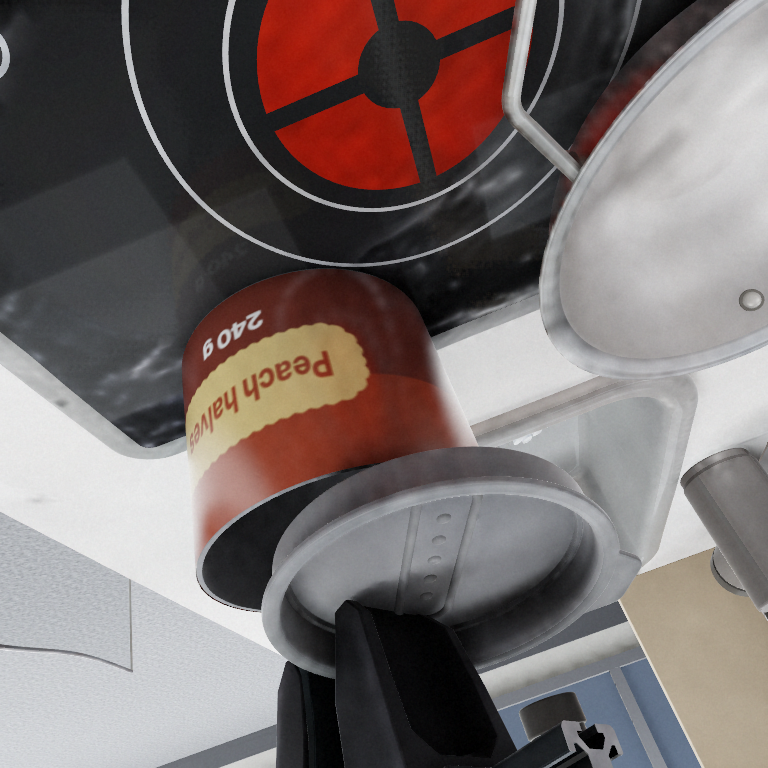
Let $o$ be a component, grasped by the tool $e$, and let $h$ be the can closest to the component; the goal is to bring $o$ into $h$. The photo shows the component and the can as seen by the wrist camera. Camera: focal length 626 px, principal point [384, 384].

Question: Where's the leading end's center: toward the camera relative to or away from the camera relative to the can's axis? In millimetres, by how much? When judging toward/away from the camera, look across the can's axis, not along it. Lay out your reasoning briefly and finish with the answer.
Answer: Leading end at [432, 553], can at [355, 547]
Gap along the axis ≈ 9.3 mm
Pushed straight in, it lands at [418, 511]
Its miss has a component of 16.6 px toward the camera
Scale that way ≈ 2.04 px/mm
Offset = 16.6 / 2.04 = 8.1 mm
So: toward, 8.1 mm
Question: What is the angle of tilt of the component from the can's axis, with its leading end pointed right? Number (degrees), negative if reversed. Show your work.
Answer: Leading end at [432, 553]
10 mm back along its center line: [444, 599]
If it were straight, that would be at [449, 602]
The difference has a component of 3.9 px left
At about 5.42 px/mm, that's 3.9 / 5.42 = 0.7 mm
Its rear end leans asin(0.7 / 10) = 4° that way, so its leading end points right
So: 4
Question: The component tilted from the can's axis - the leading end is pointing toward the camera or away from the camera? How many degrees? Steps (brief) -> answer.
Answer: Leading end at [432, 553]
10 mm back along its center line: [444, 599]
If it were straight, that would be at [449, 602]
The difference has a component of 3.1 px toward the camera
At about 1.74 px/mm, that's 3.1 / 1.74 = 1.8 mm
Its rear end leans asin(1.8 / 10) = 10° that way, so its leading end points away from the camera
So: away, 10°
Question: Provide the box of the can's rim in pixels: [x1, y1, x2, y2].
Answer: [202, 463, 494, 611]
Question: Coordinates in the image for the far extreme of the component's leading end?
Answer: [446, 626]
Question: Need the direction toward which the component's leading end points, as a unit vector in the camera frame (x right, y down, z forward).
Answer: [-0.16, -0.65, 0.74]
